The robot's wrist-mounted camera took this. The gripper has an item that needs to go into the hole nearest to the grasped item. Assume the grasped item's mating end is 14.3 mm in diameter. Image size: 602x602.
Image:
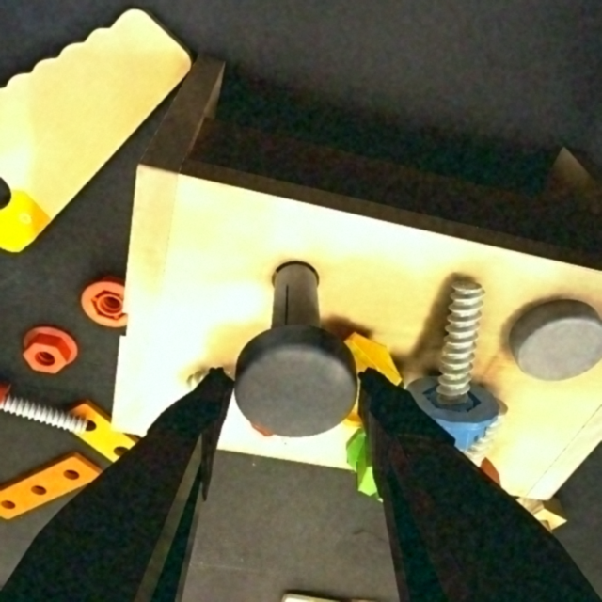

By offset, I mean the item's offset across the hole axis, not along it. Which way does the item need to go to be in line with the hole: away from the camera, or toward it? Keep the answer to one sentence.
It needs to go away from the camera.

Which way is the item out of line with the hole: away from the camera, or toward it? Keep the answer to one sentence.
It is out of line toward the camera.

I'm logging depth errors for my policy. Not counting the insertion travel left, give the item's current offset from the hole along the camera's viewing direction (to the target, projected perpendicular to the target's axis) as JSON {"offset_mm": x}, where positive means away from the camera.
{"offset_mm": -1.9}

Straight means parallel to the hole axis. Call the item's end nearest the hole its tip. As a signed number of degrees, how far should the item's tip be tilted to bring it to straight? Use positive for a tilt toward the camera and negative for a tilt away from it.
+2.9°
